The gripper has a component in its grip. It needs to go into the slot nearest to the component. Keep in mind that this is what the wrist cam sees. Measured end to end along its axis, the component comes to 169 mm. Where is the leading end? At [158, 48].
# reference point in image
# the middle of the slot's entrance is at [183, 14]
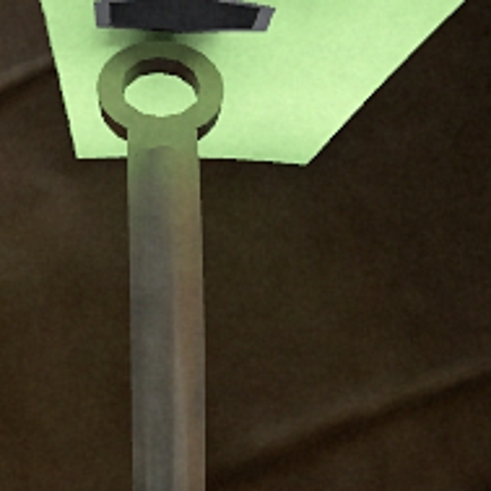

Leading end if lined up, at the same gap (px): [184, 29]
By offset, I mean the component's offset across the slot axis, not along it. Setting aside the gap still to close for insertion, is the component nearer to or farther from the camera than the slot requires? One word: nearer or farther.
farther
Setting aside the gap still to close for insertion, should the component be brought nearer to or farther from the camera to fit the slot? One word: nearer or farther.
nearer
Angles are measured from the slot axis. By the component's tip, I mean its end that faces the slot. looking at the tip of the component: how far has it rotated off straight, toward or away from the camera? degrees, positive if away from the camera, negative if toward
+6°
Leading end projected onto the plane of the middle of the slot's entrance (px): [157, 34]
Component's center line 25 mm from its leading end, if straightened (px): [164, 201]
